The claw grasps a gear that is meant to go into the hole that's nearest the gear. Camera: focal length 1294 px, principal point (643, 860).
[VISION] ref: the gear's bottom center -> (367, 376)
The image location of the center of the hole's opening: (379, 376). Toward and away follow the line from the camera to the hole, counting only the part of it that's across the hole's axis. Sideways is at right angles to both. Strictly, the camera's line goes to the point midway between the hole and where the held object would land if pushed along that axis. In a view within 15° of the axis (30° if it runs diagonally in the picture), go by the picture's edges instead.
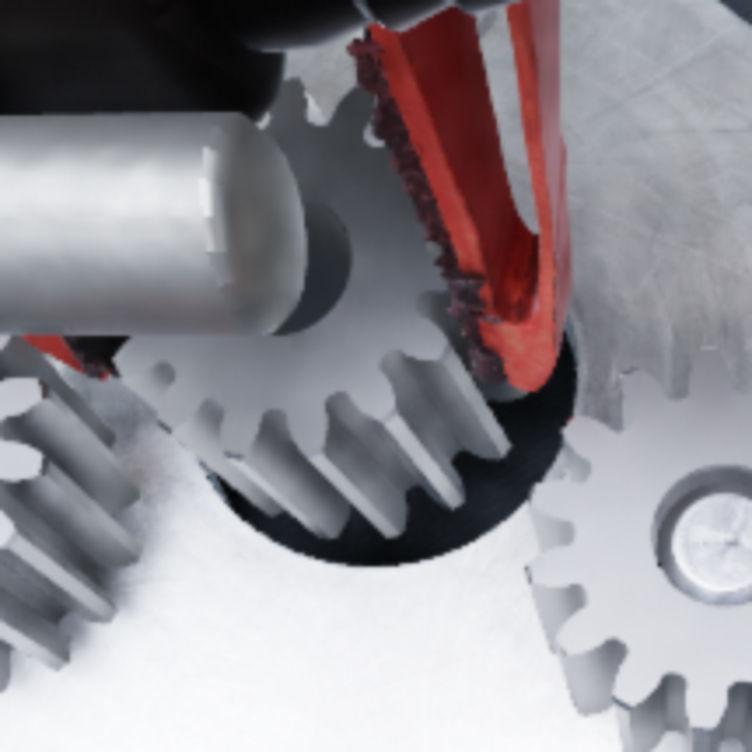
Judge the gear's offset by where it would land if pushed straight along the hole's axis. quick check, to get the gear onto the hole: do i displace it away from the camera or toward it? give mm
away from the camera, 1.8 mm
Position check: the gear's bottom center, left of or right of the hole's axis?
left
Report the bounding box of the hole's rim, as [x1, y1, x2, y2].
[183, 195, 576, 566]
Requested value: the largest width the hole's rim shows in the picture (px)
396 px
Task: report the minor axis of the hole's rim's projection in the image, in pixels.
366 px
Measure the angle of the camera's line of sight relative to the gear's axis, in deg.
32°
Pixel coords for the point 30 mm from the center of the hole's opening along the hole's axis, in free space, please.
(315, 231)
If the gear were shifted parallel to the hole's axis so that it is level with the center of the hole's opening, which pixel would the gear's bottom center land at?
(374, 392)
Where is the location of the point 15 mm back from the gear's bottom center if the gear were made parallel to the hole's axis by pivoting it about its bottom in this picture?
(336, 309)
